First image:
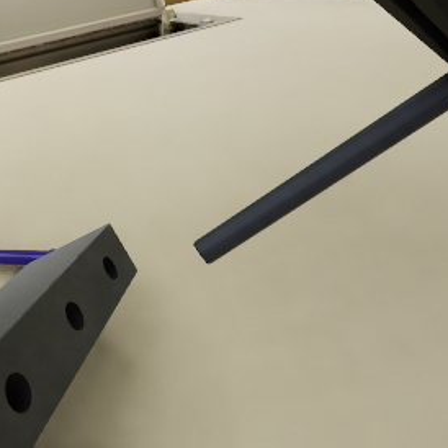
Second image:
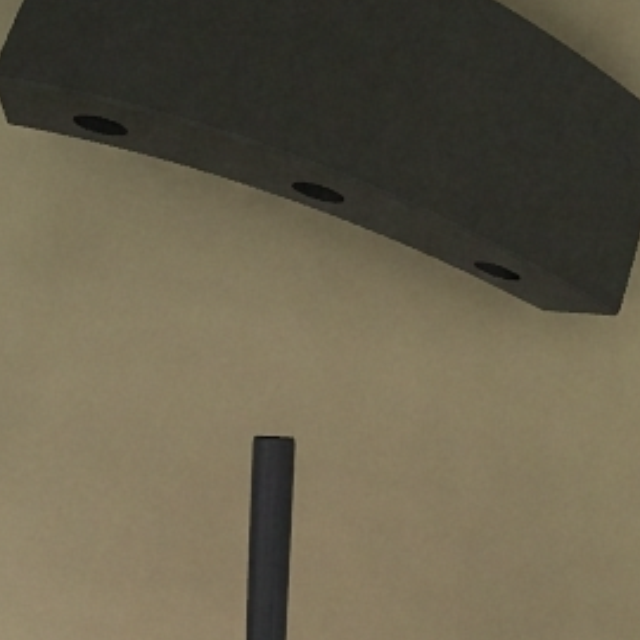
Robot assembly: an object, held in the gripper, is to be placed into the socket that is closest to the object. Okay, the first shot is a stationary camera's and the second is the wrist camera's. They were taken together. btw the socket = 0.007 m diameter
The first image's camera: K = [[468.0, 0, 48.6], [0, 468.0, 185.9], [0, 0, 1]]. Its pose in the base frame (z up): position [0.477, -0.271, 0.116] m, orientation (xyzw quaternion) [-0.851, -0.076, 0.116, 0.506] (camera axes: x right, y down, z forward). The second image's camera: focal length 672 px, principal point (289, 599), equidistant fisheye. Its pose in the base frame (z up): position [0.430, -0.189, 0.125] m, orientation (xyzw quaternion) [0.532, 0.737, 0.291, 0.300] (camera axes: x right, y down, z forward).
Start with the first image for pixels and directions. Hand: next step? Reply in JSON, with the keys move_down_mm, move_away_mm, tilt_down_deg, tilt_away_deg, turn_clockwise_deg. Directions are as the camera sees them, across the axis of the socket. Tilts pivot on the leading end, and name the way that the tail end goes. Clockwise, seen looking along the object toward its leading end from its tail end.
{"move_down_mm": 2.1, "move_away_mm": -3.3, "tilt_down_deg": 11, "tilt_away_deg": -10, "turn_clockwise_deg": 0}
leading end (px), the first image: (200, 253)
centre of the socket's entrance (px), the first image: (74, 316)
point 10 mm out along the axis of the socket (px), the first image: (109, 301)
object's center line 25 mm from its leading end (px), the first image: (309, 182)
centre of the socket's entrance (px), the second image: (318, 192)
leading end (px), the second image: (274, 436)
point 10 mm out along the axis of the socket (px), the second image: (295, 262)
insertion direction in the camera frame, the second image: [0.29, -0.91, -0.30]
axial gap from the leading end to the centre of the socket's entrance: 32.6 mm
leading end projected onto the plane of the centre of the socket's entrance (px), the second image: (347, 201)
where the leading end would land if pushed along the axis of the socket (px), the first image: (78, 304)

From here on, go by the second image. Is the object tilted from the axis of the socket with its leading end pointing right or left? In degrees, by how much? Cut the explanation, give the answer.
14° left

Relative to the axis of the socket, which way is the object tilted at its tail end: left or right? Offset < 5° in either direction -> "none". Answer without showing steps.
right
